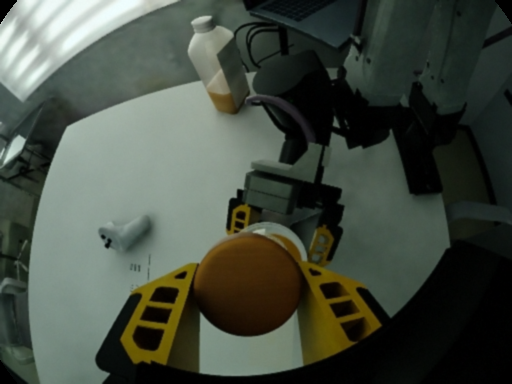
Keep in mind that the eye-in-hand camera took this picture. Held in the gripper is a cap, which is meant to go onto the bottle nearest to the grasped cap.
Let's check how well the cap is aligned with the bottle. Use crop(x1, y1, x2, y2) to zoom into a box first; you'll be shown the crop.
crop(160, 180, 330, 350)
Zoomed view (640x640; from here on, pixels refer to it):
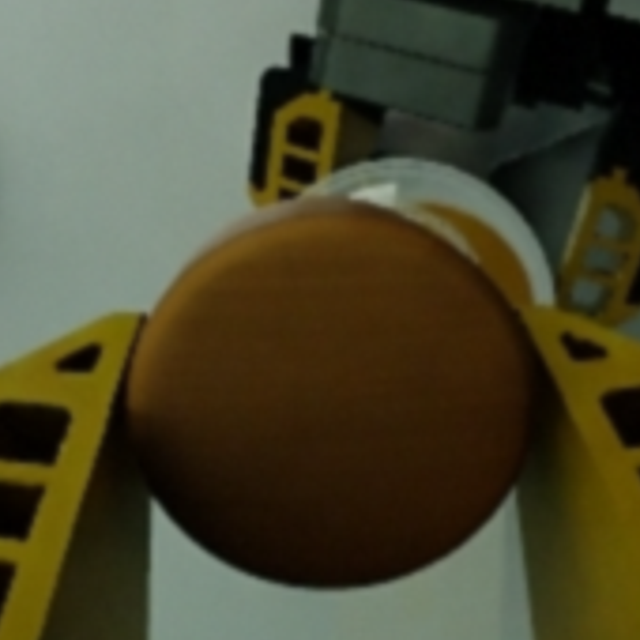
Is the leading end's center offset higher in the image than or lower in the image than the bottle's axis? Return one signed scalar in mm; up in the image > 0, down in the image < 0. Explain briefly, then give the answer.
Leading end at [324, 359], bottle at [367, 305]
Gap along the axis ≈ 10.6 mm
Pushed straight on, it lands at [337, 357]
Its miss has a component of 52.2 px down in the image
Scale that way ≈ 6.13 px/mm
Offset = 52.2 / 6.13 = 8.5 mm
Answer: -8.5
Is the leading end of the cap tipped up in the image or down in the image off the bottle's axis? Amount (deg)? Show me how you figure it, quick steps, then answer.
Leading end at [324, 359]
20 mm back along its center line: [332, 404]
If it were straight, that would be at [290, 363]
The difference has a component of 40.7 px down in the image
At about 7.9 px/mm, that's 40.7 / 7.9 = 5.2 mm
Its rear end leans asin(5.2 / 20) = 15° that way, so its leading end points up in the image
Answer: up, 15°
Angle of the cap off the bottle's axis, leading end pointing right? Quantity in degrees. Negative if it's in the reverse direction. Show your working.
Leading end at [324, 359]
20 mm back along its center line: [332, 404]
If it were straight, that would be at [290, 363]
The difference has a component of 40.5 px right
At about 7.95 px/mm, that's 40.5 / 7.95 = 5.1 mm
Its rear end leans asin(5.1 / 20) = 15° that way, so its leading end points left
Answer: -15
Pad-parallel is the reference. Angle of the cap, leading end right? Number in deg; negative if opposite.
-1
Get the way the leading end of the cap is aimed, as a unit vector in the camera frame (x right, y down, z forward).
[-0.10, 0.10, 0.99]
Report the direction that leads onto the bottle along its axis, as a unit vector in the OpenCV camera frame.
[0.16, 0.35, 0.92]
